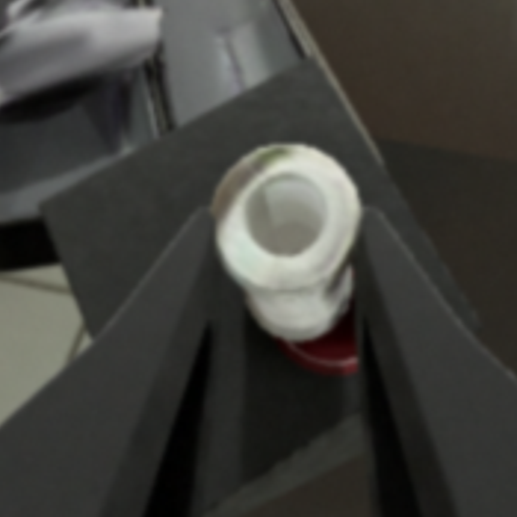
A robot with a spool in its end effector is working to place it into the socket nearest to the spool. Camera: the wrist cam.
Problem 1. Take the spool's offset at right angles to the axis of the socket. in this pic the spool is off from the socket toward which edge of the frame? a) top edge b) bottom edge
a
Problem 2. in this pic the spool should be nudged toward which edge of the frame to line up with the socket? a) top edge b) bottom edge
b
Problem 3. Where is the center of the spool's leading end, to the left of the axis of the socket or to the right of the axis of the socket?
left
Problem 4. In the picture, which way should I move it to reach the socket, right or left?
right
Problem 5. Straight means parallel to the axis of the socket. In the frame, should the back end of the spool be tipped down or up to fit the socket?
down
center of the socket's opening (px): (334, 290)
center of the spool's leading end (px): (298, 282)
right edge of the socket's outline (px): (401, 289)
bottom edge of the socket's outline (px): (335, 365)
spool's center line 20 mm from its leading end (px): (292, 261)
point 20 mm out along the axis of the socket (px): (337, 282)
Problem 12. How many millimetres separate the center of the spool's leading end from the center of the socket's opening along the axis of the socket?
Unclear from nearly end-on: roughly 0 to 14 mm. A look from the side would settle it.
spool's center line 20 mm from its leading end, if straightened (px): (295, 273)
